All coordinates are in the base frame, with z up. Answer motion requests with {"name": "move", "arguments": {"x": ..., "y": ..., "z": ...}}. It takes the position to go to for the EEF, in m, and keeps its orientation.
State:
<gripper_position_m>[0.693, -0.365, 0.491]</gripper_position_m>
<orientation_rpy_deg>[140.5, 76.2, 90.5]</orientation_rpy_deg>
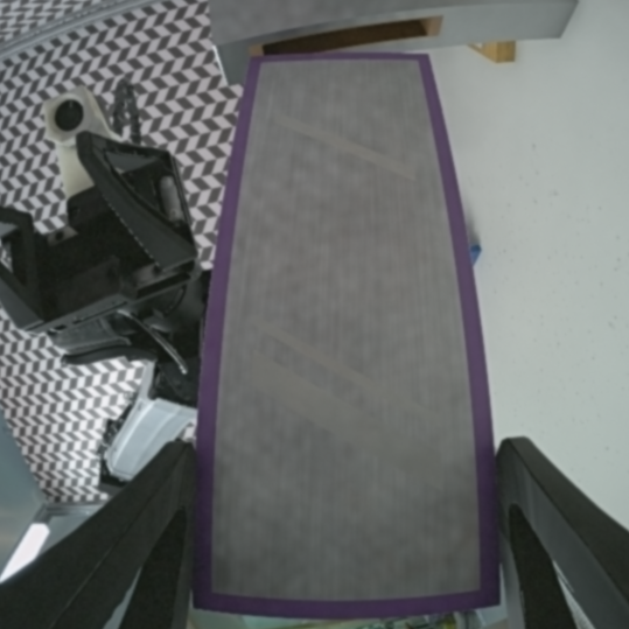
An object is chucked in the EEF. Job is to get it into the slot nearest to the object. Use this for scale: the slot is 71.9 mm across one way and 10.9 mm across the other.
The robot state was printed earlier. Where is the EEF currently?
[0.693, -0.365, 0.491]
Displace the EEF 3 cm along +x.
{"name": "move", "arguments": {"x": 0.723, "y": -0.365, "z": 0.491}}
